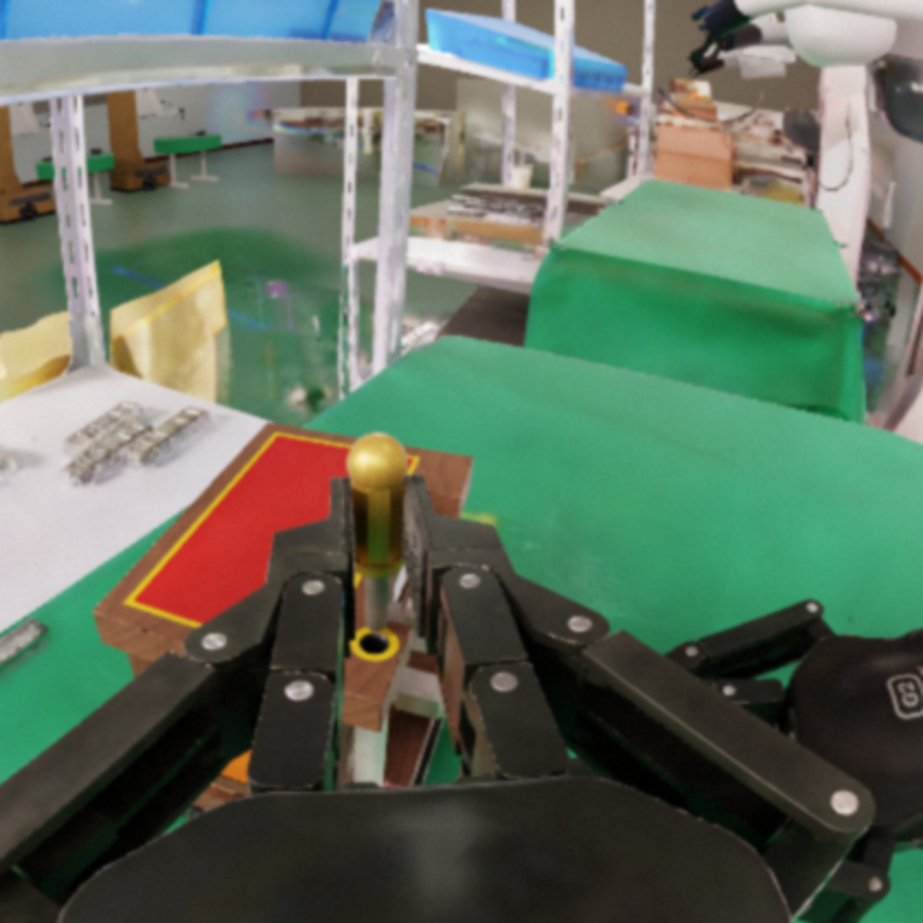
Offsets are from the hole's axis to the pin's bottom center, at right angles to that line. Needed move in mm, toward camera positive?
4.2 mm
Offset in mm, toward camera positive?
-4.2 mm
